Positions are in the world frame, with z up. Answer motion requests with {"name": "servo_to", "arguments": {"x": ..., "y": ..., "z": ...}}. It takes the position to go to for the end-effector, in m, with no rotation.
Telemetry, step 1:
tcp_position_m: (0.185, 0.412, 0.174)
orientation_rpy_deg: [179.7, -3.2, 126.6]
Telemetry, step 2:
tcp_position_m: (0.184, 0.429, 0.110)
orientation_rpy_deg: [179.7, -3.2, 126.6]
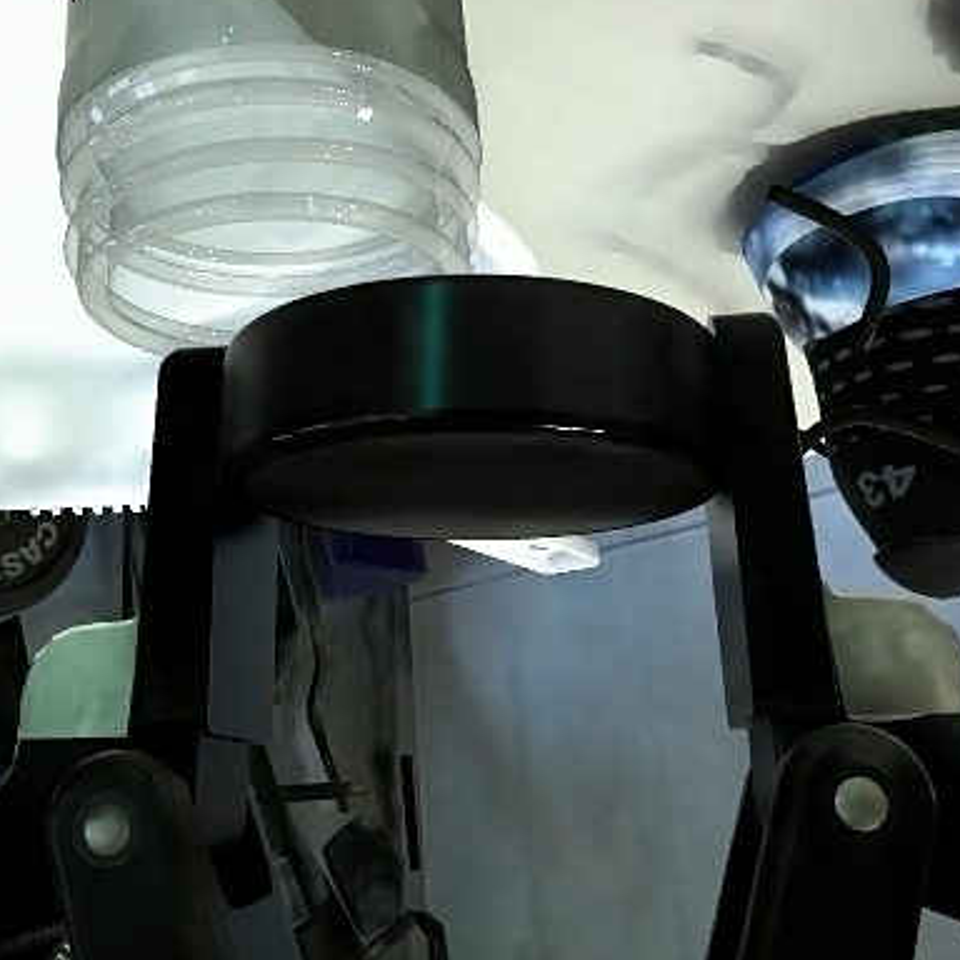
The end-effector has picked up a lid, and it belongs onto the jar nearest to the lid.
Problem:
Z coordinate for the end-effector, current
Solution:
0.110 m

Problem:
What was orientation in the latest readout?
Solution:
[179.7, -3.2, 126.6]
